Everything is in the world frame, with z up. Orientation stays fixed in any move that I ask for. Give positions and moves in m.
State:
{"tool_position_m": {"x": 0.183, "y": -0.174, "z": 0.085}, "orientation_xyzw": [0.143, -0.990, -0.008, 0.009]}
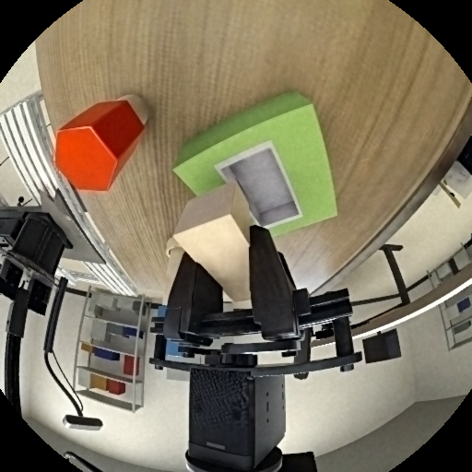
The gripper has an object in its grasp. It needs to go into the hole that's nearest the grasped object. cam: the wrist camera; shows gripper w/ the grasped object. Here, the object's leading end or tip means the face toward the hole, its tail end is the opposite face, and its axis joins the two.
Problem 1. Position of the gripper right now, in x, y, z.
{"x": 0.183, "y": -0.174, "z": 0.085}
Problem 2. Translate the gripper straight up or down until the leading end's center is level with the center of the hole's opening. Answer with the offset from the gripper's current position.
{"x": 0.000, "y": 0.000, "z": -0.035}
